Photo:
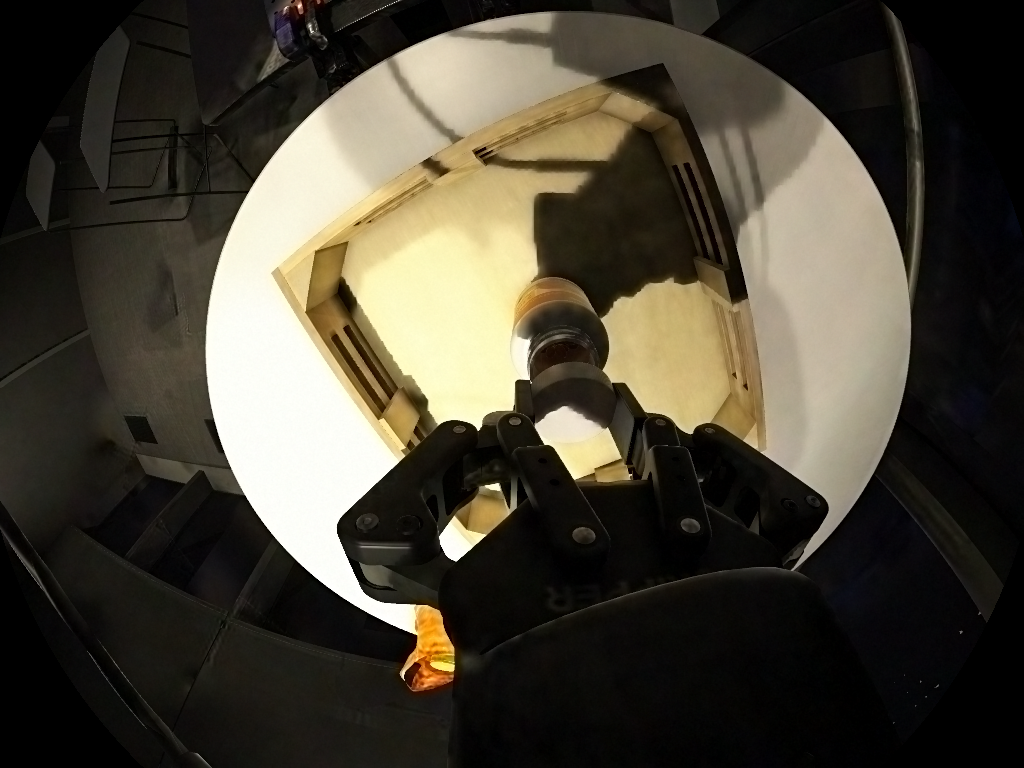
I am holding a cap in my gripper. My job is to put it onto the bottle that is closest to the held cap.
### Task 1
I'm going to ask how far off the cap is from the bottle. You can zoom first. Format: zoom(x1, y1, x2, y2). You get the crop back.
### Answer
zoom(490, 320, 670, 500)
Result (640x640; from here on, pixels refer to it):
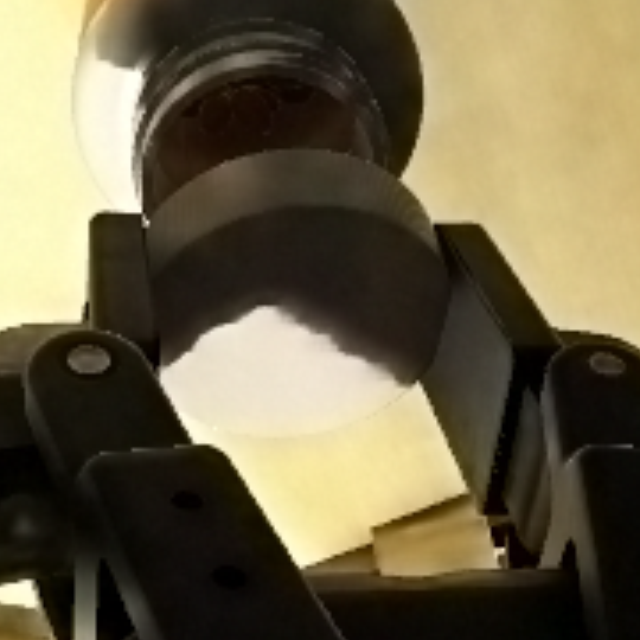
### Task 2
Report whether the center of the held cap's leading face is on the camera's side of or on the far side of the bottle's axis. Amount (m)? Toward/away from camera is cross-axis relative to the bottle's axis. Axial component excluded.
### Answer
far side, 0.0053 m
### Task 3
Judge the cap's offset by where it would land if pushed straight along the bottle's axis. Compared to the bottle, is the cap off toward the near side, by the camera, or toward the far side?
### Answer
Toward the far side, 5.3 mm.
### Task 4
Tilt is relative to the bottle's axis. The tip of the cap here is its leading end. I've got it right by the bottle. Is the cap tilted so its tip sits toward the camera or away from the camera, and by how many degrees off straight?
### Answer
Tip toward the camera, 11°
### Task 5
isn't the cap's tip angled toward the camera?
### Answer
yes
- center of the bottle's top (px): (264, 181)
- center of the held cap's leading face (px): (285, 274)
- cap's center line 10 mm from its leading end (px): (294, 326)
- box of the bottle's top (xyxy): [141, 64, 385, 287]
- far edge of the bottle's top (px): (285, 286)
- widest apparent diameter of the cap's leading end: 309 px
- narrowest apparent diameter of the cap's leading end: 231 px
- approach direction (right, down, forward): [0.04, -0.47, 0.88]
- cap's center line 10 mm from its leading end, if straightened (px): (292, 314)
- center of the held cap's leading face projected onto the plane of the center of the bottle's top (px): (272, 213)
